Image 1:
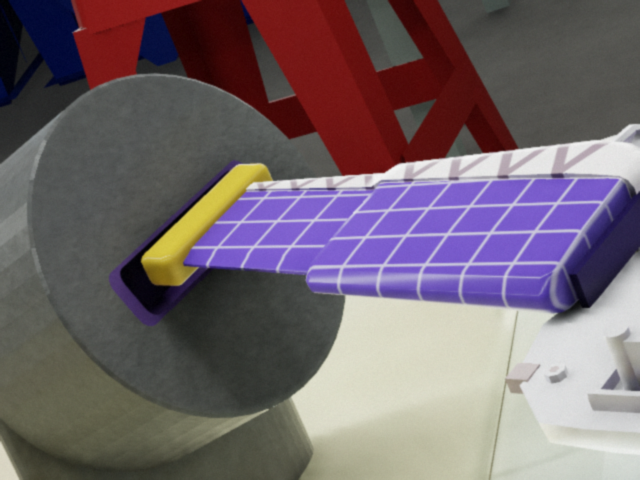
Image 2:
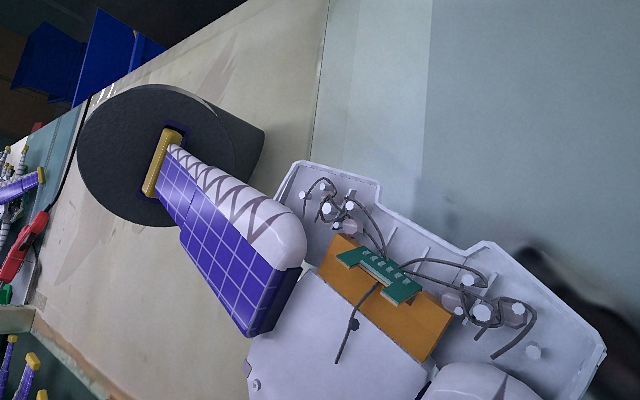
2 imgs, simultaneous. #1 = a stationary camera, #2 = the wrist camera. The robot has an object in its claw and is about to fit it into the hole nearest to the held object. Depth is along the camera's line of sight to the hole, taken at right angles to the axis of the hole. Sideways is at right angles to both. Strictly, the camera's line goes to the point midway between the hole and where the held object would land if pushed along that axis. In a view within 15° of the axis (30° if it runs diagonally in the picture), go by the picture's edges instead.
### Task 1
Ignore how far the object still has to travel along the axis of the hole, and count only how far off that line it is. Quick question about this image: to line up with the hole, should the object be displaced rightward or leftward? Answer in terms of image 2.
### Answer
It should be displaced rightward.
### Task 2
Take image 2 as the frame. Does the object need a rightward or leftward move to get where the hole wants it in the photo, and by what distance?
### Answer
Rightward, 3.0 mm
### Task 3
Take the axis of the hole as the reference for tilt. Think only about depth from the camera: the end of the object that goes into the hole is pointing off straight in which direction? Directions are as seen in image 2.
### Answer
Toward the camera
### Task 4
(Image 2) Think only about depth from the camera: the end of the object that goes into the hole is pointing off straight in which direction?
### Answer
Toward the camera
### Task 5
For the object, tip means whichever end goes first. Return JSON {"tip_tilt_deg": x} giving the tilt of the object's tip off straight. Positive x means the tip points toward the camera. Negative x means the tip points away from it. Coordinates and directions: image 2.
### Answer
{"tip_tilt_deg": 3.9}
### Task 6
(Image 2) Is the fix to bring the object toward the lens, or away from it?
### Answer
Away from the lens, 1.8 mm.
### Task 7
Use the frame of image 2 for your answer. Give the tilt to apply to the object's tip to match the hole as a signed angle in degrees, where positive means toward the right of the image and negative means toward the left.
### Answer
+24.3°
